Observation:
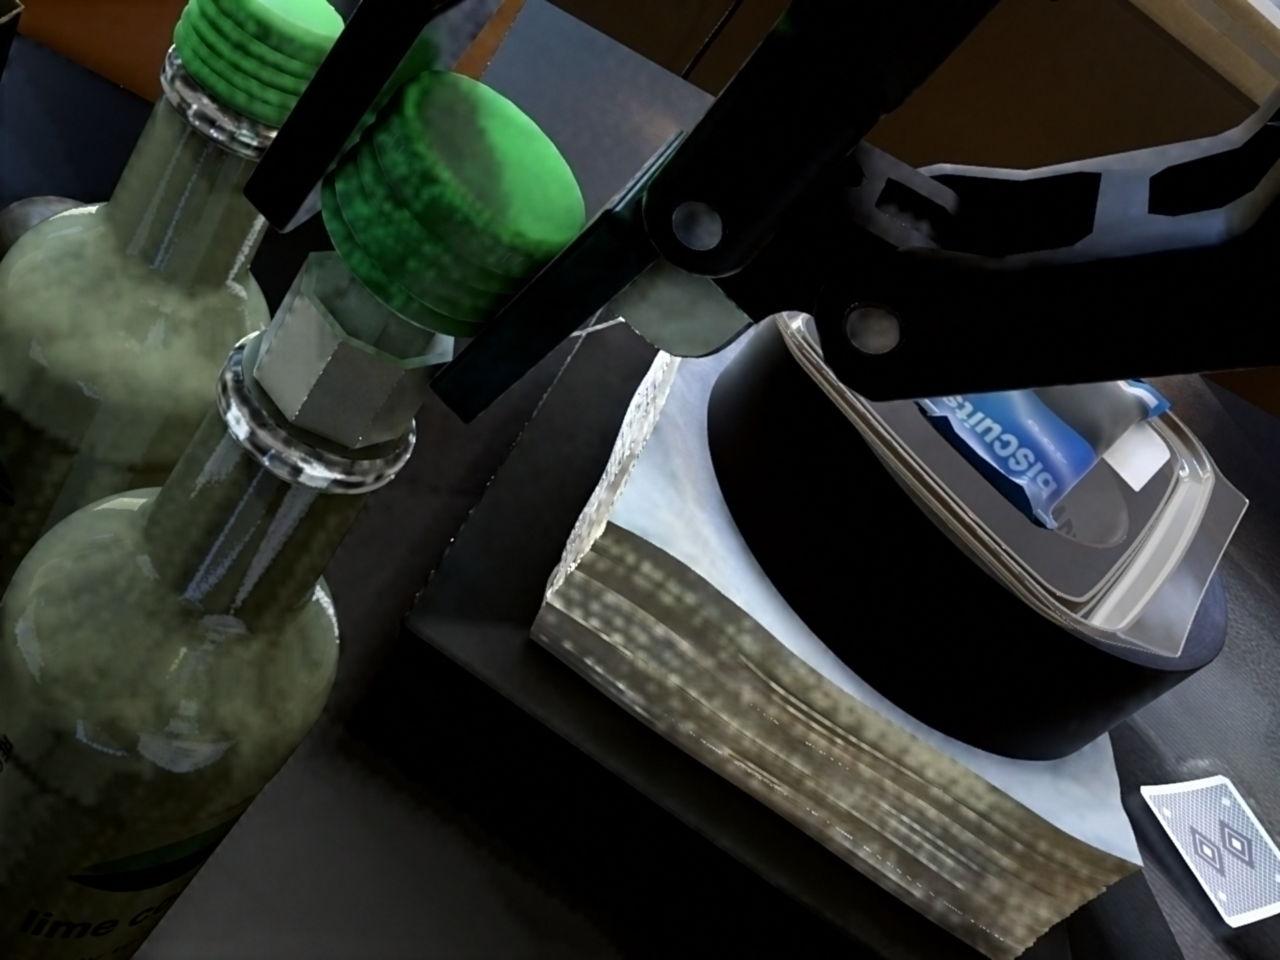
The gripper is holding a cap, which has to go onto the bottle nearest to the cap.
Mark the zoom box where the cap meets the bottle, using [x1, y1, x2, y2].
[160, 50, 550, 440]
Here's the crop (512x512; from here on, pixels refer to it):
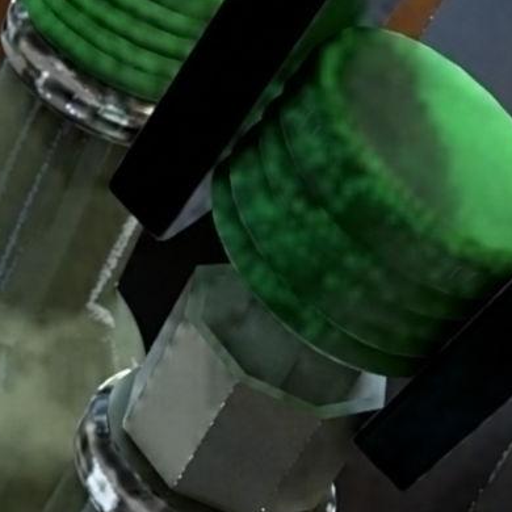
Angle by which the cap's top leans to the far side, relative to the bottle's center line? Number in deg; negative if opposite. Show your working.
If it were straight, the cap would be seen about 60° from end-on
It's seen about 56° from end-on
Its top leans 60 - 56 = 4° to the near side, so its bottom points to the far side
Final answer: -4
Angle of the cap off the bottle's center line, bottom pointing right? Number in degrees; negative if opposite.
-9
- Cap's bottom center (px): (331, 268)
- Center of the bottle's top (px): (290, 336)
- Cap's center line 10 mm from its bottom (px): (398, 195)
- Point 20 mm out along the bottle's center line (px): (395, 165)
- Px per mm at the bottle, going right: 11.4
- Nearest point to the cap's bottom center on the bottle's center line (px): (331, 269)
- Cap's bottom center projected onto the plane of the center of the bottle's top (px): (289, 336)
